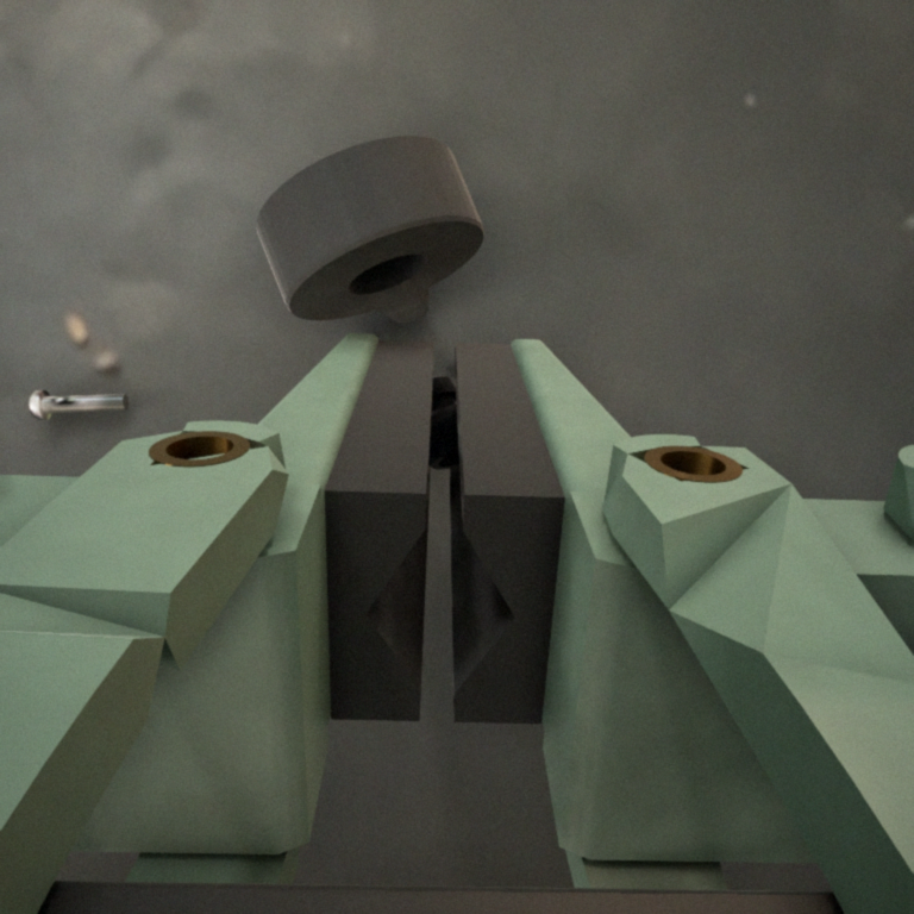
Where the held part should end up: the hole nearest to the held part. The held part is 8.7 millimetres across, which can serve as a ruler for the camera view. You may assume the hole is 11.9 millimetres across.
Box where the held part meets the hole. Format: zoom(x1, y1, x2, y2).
zoom(250, 170, 550, 470)
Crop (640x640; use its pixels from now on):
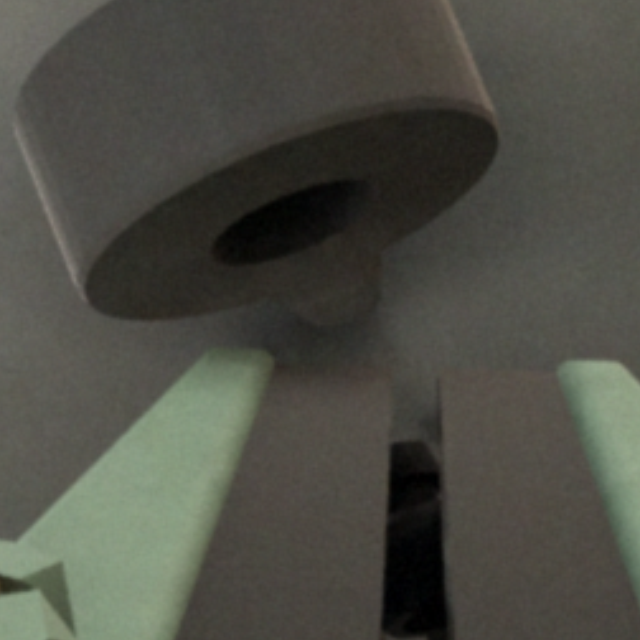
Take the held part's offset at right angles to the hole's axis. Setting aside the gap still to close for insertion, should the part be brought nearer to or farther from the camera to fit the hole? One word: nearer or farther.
farther
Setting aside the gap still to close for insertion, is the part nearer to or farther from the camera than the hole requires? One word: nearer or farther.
nearer
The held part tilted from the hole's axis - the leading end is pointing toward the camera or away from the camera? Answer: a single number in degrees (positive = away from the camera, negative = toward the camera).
13
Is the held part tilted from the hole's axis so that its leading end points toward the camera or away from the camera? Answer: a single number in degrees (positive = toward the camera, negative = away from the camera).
-13
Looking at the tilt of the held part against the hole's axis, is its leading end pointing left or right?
Right
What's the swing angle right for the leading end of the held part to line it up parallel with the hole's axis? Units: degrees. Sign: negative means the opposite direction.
-3
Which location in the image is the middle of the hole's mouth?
(295, 224)
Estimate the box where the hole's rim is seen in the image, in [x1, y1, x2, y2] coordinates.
[209, 179, 379, 265]
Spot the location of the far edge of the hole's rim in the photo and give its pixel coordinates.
(305, 249)
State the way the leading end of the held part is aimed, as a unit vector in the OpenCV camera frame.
[-0.31, -0.91, 0.28]
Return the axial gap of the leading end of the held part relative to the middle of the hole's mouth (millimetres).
17 mm
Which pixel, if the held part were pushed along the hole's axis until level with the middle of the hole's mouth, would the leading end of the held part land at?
(294, 216)
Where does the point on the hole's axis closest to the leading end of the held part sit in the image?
(389, 457)
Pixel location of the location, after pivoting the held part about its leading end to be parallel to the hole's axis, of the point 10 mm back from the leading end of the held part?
(448, 596)
